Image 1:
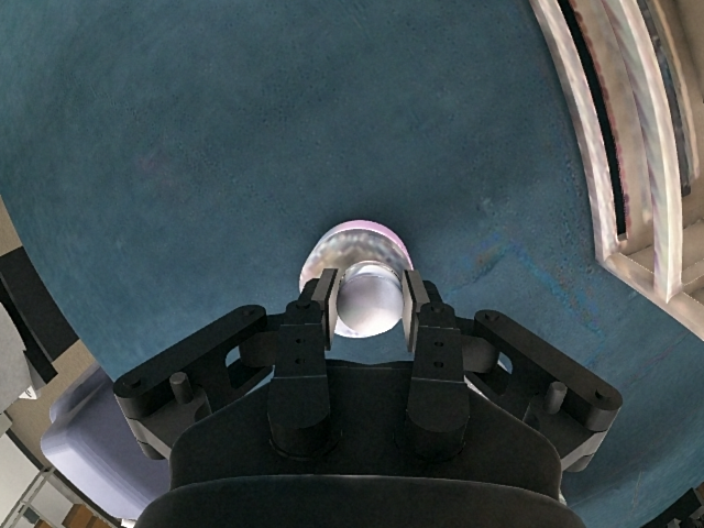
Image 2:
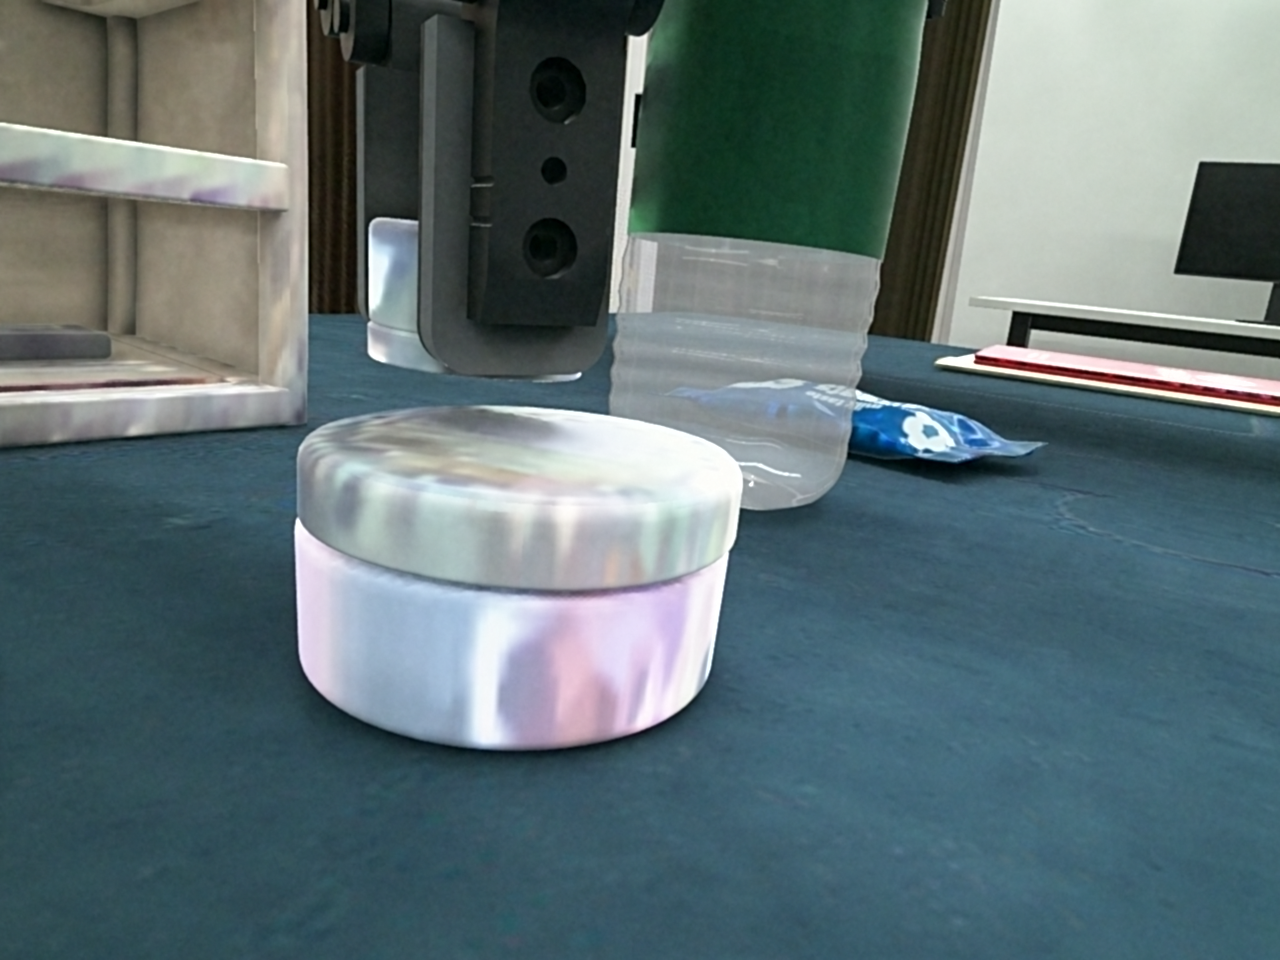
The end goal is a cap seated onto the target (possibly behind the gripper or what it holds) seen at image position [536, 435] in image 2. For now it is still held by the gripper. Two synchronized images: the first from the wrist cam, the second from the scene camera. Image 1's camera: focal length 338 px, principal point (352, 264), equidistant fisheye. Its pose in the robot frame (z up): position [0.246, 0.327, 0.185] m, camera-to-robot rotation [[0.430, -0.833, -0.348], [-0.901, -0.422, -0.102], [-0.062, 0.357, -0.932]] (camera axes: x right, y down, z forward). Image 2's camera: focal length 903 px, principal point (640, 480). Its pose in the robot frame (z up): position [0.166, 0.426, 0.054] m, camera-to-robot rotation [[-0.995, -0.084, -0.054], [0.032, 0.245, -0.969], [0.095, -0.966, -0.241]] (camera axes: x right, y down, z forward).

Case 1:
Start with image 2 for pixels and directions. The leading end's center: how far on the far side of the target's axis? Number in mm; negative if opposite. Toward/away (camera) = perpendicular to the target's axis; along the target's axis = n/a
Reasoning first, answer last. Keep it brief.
Image 2: leading end at (477, 368), target at (536, 435)
Image 1: leading end at (370, 288), target at (354, 292)
Let g be the gap along the axis, d the offset away from image 2's camera, and s the offset to the right in image 2
s ≈ -8.7 mm
In image 2 it looks 8.8 mm out along the axis: 0.98 g + 0.2 d + 0.01 s = 8.8
In image 1 it looks 7.7 mm across the axis (right is positive): 0.97 d - 0.23 s = 7.7
Solving: g = 7.9 mm, d = 5.9 mm
Final answer: 5.9

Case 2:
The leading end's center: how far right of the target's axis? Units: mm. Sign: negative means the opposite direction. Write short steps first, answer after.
Leading end at (477, 368), target at (536, 435)
Gap along the axis ≈ 7.8 mm
Pushed straight on, it lands at (474, 422)
Its miss has a component of 62.4 px left
Scale that way ≈ 7.18 px/mm
Offset = 62.4 / 7.18 = 8.7 mm
Final answer: -8.7
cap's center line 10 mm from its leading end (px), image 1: (370, 297)
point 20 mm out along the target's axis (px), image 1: (351, 311)
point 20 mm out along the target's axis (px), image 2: (546, 288)
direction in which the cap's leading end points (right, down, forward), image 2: [-0.09, 0.96, 0.25]
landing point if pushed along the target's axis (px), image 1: (370, 281)
